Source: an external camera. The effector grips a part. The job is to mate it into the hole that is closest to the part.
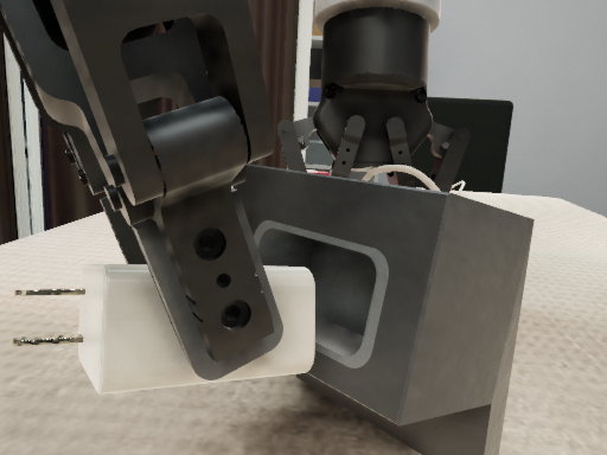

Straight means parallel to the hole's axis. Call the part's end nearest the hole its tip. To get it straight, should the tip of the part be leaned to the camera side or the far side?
Lean it 15° to the far side.
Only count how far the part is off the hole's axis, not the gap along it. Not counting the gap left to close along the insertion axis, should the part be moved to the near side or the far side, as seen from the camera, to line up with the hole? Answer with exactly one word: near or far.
near
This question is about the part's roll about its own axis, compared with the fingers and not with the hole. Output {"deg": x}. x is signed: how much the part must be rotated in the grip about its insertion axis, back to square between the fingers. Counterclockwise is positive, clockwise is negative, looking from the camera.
{"deg": -11}
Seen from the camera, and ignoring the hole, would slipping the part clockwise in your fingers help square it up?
Yes
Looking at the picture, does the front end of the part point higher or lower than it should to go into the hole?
higher
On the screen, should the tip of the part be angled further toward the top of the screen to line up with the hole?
No
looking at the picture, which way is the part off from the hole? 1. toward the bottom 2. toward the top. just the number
1
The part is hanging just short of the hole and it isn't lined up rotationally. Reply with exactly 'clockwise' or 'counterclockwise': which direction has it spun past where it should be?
counterclockwise
